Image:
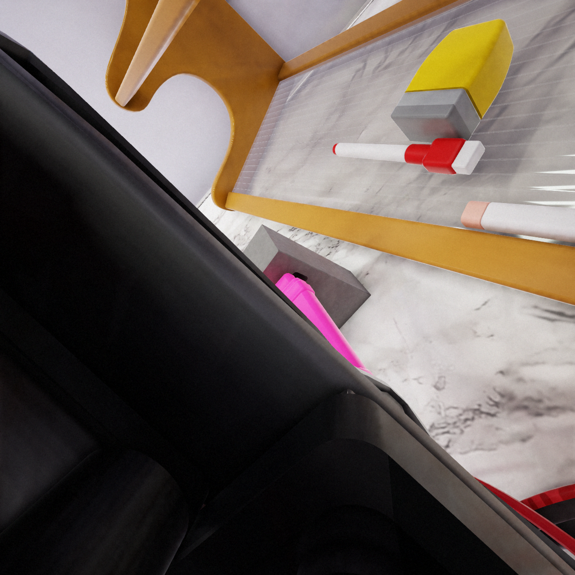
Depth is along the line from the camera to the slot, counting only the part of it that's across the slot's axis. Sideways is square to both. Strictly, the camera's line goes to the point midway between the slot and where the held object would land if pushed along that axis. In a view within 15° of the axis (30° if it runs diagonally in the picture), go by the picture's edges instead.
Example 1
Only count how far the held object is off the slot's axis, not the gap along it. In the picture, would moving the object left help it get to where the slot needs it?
No
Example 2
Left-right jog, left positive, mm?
-2.1 mm
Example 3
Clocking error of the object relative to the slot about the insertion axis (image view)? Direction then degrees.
CW 4.5 deg
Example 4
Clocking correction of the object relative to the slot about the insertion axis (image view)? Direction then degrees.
CCW 4.5 deg
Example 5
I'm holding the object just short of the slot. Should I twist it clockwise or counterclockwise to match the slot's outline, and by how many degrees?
Counterclockwise, 4.5 degrees.
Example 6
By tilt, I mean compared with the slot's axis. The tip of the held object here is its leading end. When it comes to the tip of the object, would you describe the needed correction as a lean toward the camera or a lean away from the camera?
Away
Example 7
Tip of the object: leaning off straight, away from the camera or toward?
Toward
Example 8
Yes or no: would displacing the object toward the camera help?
No
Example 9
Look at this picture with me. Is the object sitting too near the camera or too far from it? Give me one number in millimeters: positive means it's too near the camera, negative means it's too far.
+9.8 mm
